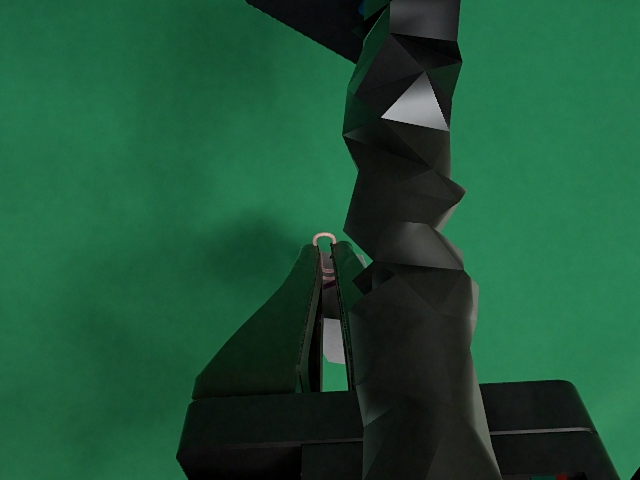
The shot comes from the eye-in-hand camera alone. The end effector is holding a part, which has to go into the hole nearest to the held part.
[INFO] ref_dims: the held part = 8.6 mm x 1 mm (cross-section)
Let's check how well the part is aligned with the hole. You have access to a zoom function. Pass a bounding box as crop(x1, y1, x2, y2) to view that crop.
crop(250, 220, 350, 320)
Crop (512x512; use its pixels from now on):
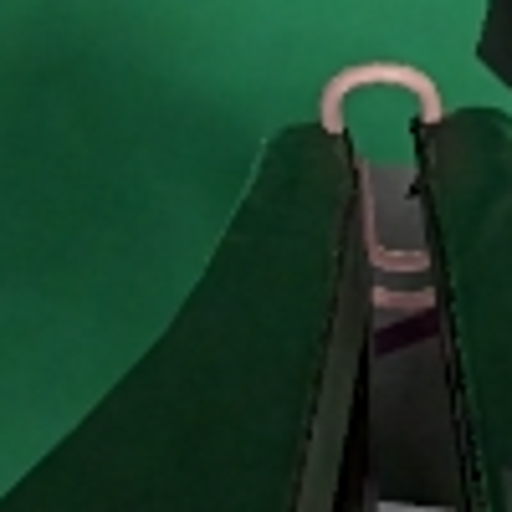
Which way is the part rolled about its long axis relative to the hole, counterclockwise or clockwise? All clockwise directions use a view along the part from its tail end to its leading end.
clockwise
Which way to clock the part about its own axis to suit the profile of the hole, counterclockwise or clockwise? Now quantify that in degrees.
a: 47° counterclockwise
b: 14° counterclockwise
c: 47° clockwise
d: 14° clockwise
b
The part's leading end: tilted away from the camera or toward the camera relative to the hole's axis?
away
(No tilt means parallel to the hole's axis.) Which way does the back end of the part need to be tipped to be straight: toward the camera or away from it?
The back end needs to be tipped away from the camera.
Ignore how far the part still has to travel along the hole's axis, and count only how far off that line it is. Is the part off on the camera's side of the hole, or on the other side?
the other side
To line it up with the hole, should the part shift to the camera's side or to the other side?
the camera's side
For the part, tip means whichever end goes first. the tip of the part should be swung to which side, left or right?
right
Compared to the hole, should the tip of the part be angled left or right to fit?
Right.
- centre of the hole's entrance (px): (418, 328)
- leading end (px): (411, 306)
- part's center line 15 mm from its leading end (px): (399, 187)
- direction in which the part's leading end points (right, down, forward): [0.07, 0.58, 0.81]
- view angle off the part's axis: 31°
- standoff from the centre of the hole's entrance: 1 mm
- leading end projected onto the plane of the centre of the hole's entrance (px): (413, 310)
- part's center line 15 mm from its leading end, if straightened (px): (352, 179)
